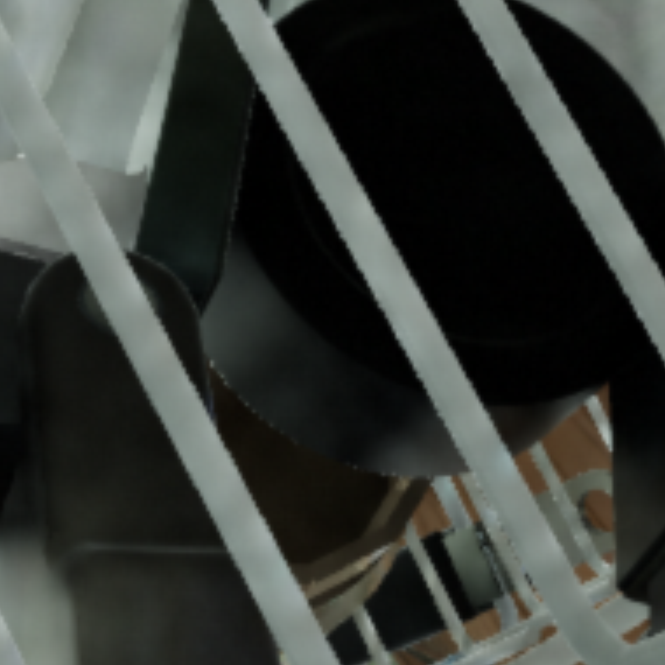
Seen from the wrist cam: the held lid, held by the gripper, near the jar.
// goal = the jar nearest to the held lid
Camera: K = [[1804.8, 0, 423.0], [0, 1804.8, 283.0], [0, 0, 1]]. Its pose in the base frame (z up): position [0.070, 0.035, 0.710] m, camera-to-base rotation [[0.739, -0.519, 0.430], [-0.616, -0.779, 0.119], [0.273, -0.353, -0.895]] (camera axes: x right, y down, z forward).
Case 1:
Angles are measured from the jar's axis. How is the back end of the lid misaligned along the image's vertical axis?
Tilted up
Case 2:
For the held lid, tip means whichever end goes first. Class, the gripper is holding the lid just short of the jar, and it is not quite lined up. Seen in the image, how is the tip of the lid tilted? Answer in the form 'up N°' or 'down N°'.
down 6°
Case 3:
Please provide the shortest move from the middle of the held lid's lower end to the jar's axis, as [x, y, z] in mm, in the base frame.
[-12.1, -1.2, 0.0]
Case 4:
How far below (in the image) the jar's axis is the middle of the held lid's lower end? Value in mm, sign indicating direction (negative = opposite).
-8.7
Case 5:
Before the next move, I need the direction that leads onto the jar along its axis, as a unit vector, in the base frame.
[0.00, 0.00, -1.00]
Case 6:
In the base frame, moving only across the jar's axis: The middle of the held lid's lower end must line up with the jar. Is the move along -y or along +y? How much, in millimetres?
-y, 1.2 mm
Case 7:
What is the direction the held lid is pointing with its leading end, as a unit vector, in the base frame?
[-0.14, -0.03, -0.99]
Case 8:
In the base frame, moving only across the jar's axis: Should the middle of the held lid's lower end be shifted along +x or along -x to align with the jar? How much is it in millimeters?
-x, 12.1 mm
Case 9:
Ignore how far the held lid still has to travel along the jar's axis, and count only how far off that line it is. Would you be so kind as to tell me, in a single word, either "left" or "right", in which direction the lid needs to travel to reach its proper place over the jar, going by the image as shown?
left
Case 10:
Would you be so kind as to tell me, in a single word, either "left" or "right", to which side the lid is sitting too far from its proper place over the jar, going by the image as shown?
right
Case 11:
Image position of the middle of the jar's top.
[268, 399]
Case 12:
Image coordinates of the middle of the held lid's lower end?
[394, 266]
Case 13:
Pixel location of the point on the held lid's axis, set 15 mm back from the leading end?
[450, 192]
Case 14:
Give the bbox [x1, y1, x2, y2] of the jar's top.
[82, 229, 445, 583]
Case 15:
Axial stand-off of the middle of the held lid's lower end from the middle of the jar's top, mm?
18.5 mm
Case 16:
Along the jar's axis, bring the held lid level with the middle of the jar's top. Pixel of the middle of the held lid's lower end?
[349, 328]
